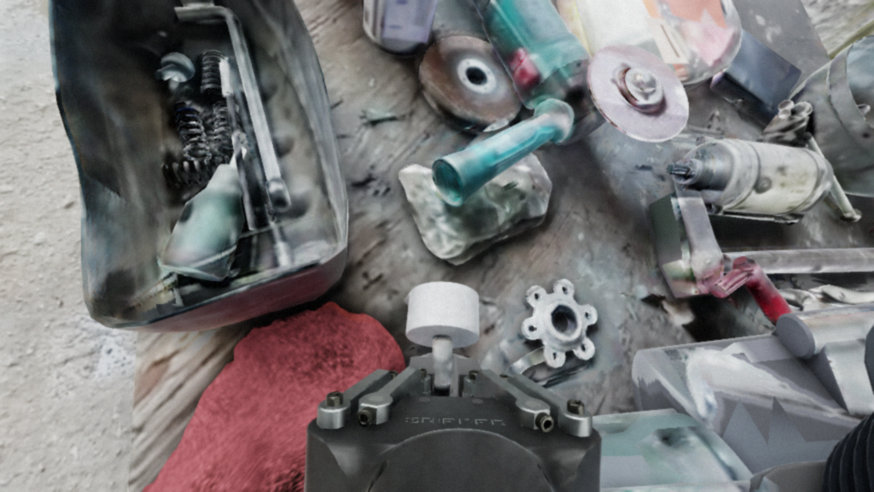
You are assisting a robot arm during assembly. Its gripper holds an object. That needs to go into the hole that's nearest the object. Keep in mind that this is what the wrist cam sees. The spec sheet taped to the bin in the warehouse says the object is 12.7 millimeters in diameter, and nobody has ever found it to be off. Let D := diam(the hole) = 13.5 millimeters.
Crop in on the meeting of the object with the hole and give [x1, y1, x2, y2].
[400, 310, 500, 410]
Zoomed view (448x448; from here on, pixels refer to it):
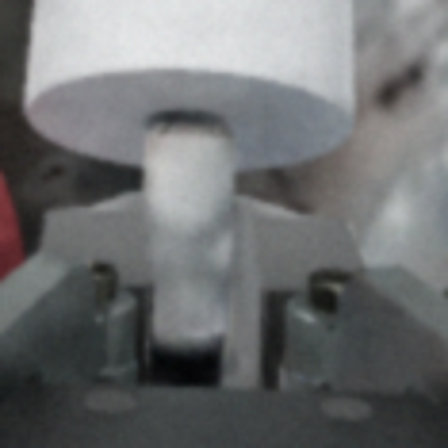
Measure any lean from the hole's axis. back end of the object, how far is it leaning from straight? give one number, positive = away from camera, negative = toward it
+17°
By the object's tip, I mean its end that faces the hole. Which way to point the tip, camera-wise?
Away from the camera.
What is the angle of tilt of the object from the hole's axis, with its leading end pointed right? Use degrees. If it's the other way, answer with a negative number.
0
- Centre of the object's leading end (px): (191, 124)
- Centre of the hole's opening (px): (188, 124)
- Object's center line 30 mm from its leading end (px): (183, 350)
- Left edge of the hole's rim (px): (141, 122)
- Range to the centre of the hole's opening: 23.6 cm
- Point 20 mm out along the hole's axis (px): (182, 266)
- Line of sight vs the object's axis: 90°
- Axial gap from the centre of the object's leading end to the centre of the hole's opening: 1.5 mm
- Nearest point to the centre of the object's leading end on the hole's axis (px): (188, 134)
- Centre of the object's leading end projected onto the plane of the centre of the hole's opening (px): (191, 114)
